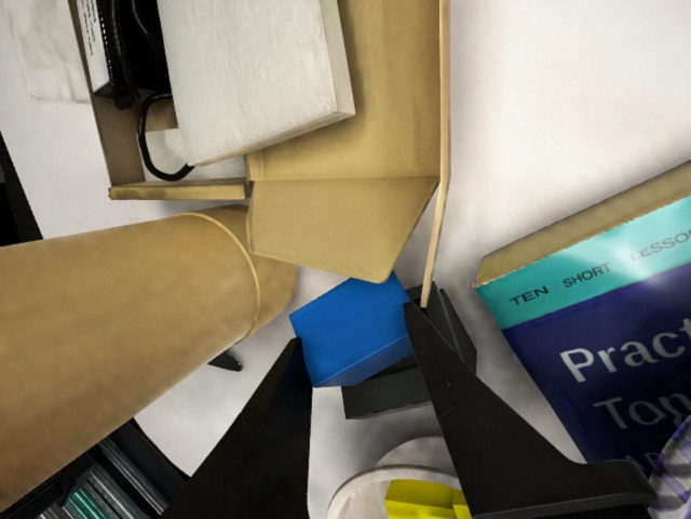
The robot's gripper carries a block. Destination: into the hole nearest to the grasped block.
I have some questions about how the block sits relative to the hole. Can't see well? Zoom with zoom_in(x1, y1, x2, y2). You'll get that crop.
zoom_in(300, 270, 460, 430)
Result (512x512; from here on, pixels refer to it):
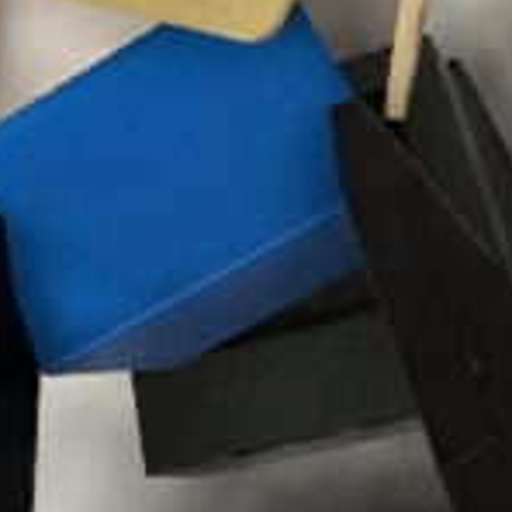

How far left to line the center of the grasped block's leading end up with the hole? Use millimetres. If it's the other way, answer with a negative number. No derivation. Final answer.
-2.4

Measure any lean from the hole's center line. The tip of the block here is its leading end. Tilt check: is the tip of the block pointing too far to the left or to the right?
left

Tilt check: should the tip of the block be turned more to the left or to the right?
right

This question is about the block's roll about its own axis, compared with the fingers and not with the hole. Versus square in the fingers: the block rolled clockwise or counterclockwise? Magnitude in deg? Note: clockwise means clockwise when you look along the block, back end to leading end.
counterclockwise, 13 deg

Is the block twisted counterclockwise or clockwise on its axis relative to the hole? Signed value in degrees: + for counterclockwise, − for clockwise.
14

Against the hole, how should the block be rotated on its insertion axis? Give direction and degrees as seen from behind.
Clockwise 14°

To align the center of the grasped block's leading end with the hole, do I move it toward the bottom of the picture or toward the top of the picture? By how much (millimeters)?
up, 2.3 mm

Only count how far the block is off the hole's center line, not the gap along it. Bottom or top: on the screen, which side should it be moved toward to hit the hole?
top

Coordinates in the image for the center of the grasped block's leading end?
(233, 203)

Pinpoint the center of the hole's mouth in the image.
(296, 219)

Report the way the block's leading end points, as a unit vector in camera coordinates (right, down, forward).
[0.38, 0.39, 0.84]

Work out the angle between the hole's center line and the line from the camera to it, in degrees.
20 deg

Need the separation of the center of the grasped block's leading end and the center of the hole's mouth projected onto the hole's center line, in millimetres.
24.3 mm

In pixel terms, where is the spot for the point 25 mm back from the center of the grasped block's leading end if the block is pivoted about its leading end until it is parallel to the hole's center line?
(166, 162)

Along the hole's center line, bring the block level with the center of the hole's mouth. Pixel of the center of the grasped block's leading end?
(283, 234)
